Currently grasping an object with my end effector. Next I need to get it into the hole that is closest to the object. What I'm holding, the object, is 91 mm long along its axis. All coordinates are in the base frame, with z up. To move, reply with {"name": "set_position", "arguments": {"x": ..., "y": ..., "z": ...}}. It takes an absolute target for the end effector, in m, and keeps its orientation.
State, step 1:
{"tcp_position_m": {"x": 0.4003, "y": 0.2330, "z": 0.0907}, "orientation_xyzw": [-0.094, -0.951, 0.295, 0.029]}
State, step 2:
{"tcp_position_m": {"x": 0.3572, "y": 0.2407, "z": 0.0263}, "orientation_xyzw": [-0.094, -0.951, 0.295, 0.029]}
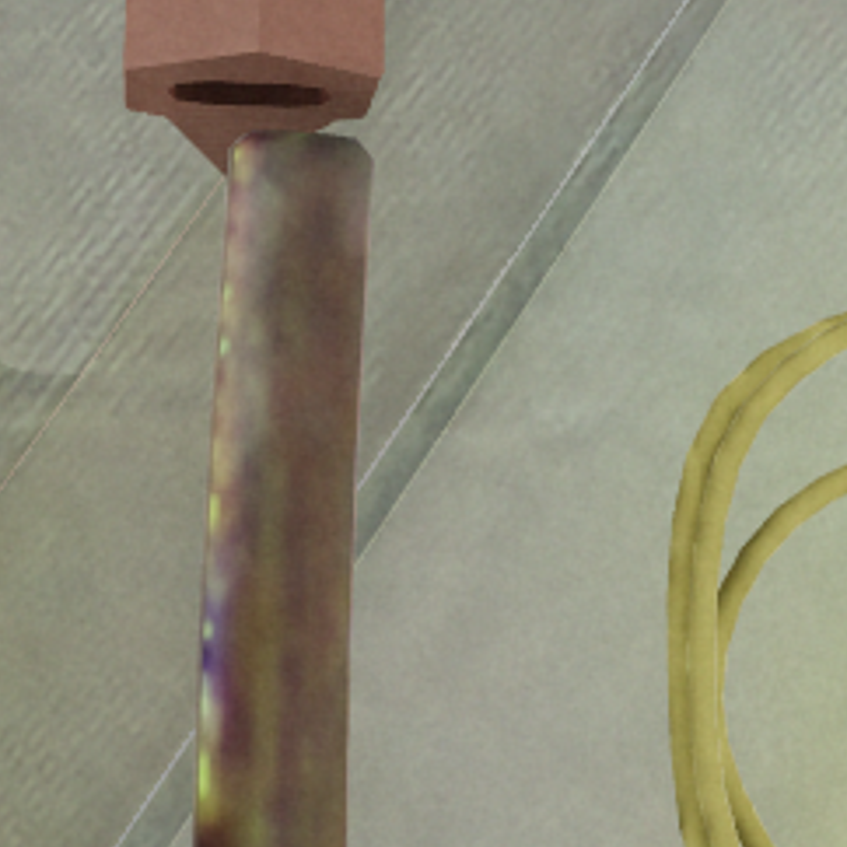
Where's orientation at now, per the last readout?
[-0.094, -0.951, 0.295, 0.029]

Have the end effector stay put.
{"name": "set_position", "arguments": {"x": 0.3572, "y": 0.2407, "z": 0.0263}}
